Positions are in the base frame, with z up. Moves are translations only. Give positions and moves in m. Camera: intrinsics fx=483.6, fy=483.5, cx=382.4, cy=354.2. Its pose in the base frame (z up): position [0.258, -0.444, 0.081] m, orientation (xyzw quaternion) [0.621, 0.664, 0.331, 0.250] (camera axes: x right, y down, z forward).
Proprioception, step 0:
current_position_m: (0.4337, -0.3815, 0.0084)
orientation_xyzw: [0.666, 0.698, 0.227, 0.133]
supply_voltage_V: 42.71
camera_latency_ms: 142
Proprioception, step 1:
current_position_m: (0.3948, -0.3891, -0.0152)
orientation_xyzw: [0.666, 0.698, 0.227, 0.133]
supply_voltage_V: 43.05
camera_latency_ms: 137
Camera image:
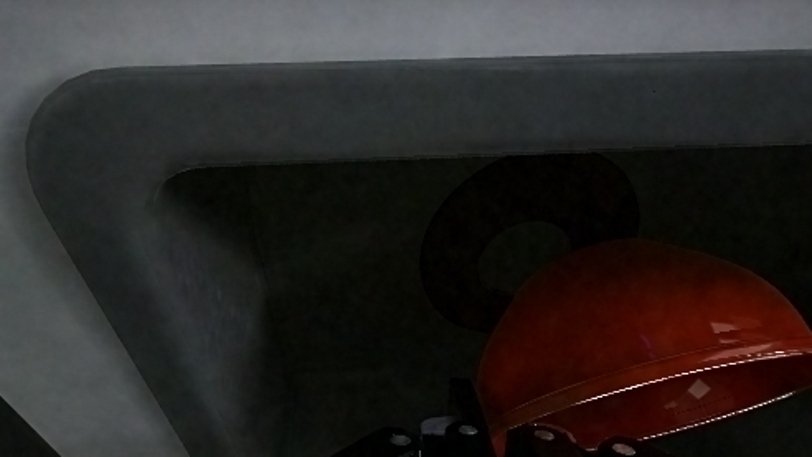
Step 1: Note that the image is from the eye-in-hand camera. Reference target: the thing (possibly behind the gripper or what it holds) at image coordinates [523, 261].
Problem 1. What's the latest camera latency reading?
137 ms

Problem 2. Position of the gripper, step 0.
(0.4337, -0.3815, 0.0084)

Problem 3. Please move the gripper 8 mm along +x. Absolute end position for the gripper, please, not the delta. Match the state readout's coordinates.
(0.4028, -0.3891, -0.0152)
